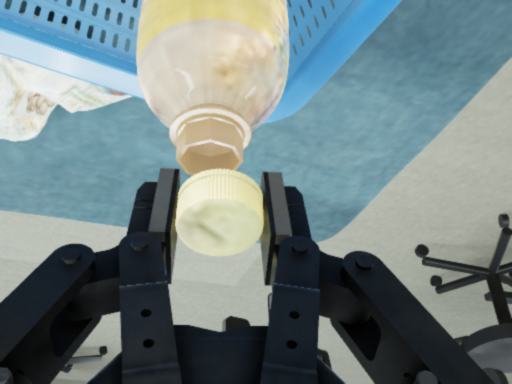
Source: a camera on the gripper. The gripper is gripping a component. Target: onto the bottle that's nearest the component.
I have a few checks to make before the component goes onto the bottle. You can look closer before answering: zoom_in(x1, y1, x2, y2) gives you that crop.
zoom_in(140, 100, 310, 270)
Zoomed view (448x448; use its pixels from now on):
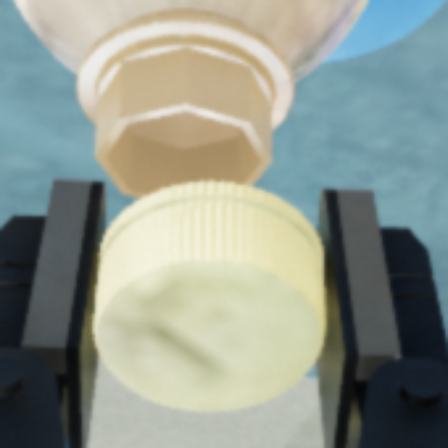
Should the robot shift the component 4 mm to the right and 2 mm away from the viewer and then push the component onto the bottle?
No. That move goes the wrong way. Swing the component's rear end 14° away from the viewer, pivoting on its leading end. Shift the component 4 mm to the left and 2 mm away from the viewer. Then push it straight on.
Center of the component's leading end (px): (211, 265)
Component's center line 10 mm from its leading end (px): (211, 319)
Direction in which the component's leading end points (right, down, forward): [-0.04, -0.69, 0.73]
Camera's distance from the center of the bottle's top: 20.8 cm
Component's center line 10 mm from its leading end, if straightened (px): (211, 330)
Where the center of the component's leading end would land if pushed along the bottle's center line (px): (212, 152)
